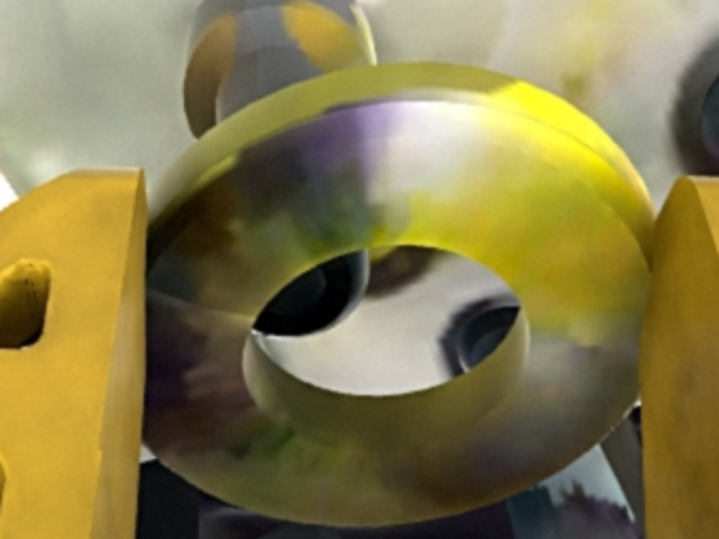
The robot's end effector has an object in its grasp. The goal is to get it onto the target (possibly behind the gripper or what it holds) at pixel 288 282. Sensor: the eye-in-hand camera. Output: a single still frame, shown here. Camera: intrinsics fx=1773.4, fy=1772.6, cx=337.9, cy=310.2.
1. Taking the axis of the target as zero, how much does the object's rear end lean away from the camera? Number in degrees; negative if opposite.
5

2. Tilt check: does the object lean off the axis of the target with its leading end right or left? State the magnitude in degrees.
1° right

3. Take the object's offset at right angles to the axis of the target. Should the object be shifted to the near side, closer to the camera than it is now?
No

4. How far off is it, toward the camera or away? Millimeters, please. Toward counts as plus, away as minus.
+1.8 mm

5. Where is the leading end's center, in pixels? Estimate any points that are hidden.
[378, 293]

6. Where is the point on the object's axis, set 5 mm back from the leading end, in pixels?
[381, 347]

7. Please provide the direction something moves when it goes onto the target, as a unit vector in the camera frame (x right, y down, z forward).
[-0.04, -0.61, 0.79]

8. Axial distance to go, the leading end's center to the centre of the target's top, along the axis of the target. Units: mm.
4.1 mm

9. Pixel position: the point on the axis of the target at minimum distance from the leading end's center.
[289, 320]

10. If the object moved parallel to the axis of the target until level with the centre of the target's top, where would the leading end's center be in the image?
[374, 255]
